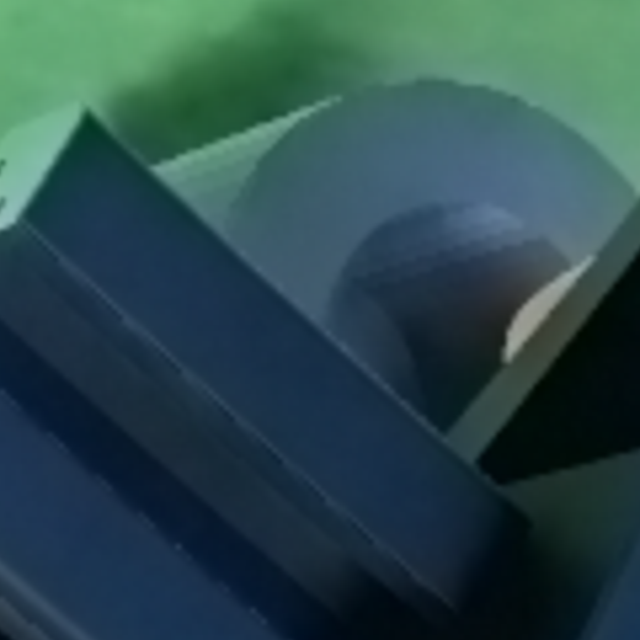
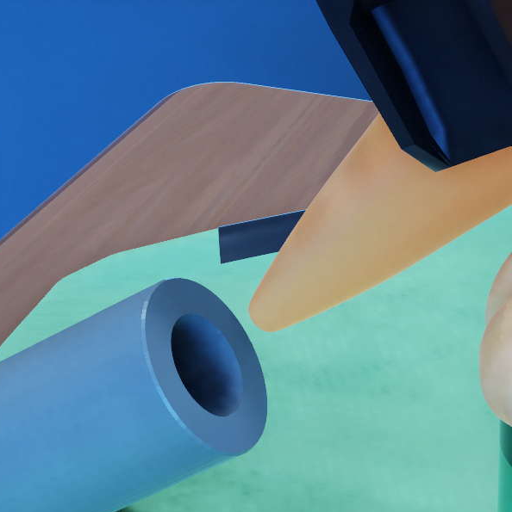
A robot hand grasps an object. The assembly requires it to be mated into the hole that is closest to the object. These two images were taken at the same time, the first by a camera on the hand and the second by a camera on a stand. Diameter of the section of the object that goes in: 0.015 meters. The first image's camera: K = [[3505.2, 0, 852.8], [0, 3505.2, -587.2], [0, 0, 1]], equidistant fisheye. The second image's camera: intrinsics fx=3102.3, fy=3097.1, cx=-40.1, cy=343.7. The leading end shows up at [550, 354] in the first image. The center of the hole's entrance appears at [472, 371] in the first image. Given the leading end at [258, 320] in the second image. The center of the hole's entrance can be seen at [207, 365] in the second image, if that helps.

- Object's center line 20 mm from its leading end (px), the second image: [340, 250]
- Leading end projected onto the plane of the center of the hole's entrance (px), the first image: [420, 387]
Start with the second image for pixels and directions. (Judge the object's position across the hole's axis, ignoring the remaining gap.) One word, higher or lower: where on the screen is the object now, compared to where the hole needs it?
higher
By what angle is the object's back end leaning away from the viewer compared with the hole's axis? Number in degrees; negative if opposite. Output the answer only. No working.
-1.3
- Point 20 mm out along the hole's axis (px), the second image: [303, 319]
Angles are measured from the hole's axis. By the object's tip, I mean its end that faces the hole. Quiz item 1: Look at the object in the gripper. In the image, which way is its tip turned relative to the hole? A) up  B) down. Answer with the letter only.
B
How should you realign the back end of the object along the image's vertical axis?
Tilt it down
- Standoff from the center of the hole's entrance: 11.4 mm
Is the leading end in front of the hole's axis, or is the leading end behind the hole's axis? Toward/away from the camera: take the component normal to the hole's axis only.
Behind
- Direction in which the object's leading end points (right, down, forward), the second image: [-0.59, 0.55, 0.59]
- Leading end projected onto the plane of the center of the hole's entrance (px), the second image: [204, 346]
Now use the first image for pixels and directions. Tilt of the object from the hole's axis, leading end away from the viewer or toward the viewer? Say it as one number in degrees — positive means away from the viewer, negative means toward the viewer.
10.3
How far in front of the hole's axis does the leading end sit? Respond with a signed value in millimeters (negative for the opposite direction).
3.4
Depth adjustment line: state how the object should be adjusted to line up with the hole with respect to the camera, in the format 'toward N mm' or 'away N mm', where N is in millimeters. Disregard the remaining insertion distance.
away 3.4 mm
